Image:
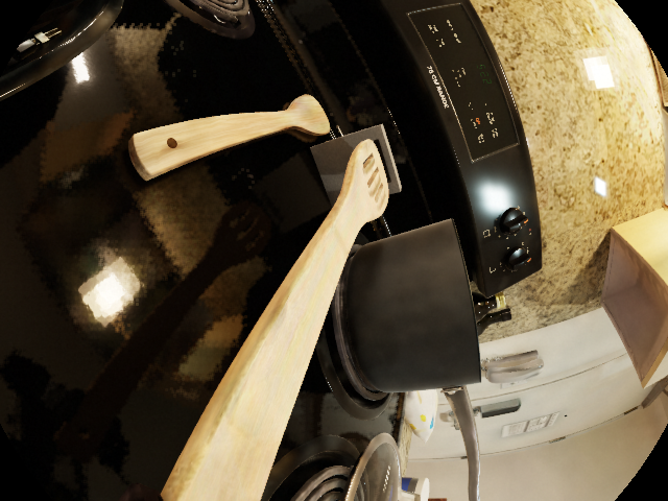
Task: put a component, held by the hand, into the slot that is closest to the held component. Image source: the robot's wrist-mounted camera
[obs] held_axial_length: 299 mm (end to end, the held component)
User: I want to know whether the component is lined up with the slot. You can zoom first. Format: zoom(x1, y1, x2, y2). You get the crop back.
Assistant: zoom(280, 100, 430, 250)
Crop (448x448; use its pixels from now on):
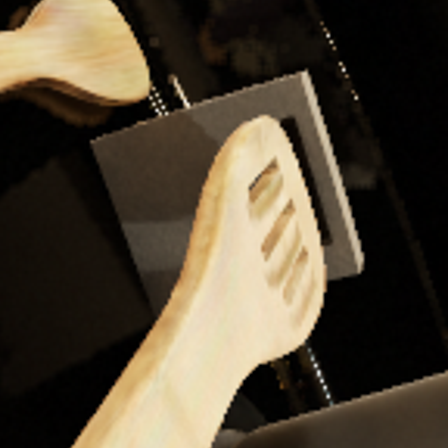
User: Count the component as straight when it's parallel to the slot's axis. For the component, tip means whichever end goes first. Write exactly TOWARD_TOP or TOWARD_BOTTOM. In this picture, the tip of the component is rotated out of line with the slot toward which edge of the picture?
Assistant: TOWARD_TOP
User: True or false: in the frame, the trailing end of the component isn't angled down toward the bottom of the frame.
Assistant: False
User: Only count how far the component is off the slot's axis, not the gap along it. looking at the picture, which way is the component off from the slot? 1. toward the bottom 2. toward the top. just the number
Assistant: 2
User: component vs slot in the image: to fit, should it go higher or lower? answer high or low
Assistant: low
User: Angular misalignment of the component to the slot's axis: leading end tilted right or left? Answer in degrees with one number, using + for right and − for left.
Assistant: 0
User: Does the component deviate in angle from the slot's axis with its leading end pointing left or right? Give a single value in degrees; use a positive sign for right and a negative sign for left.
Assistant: 0
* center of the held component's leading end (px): (297, 187)
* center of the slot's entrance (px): (301, 184)
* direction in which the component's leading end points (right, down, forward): [0.28, -0.55, 0.78]
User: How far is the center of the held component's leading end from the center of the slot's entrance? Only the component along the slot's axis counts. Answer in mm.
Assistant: Unclear when looking along the axis: about 5 to 33 mm. A side view would settle it.
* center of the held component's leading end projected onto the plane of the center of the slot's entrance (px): (304, 177)
